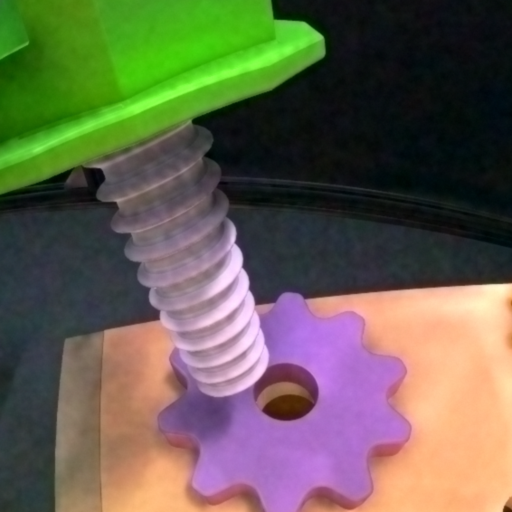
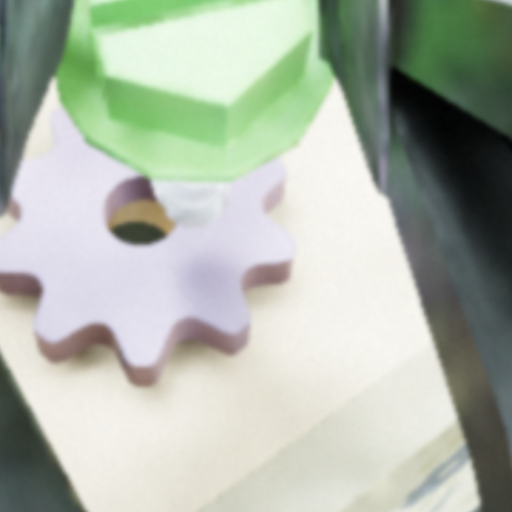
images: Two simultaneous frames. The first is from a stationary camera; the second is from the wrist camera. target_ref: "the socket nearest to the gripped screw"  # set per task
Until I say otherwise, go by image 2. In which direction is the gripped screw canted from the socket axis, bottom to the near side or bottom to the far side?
far side

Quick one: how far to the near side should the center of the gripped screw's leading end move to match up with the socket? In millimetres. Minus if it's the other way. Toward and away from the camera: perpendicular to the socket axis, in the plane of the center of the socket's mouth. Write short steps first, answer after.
Image 2: bottom at (193, 195), socket at (141, 209)
Image 1: bottom at (229, 373), socket at (286, 390)
Let g be the gap along the axis, d the offset away from image 2's camera, and s the offset to the right in image 2
s ≈ 8.7 mm
In image 2 it looks 1.6 mm out along the axis: 0.49 g + 0.87 d - 0.04 s = 1.6
In image 1 it looks 2.2 mm out along the axis: 0.47 g - 0.26 d - 0.84 s = 2.2
Solving: g = 16.4 mm, d = -7.0 mm
=> -7.0

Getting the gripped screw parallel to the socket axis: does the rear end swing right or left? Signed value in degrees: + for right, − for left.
0

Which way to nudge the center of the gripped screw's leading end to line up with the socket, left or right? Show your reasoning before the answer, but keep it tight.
Bottom at (193, 195), socket at (141, 209)
Gap along the axis ≈ 16.4 mm
Pushed straight in, it lands at (193, 245)
Its miss has a component of 50.8 px right
Scale that way ≈ 5.84 px/mm
Offset = 50.8 / 5.84 = 8.7 mm
=> left
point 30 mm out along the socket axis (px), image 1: (291, 292)
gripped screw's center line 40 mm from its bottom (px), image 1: (139, 148)
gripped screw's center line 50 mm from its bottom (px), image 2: (199, 41)
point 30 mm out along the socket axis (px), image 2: (135, 110)
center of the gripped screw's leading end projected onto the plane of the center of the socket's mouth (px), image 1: (237, 415)

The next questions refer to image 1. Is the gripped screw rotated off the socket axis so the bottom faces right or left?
right
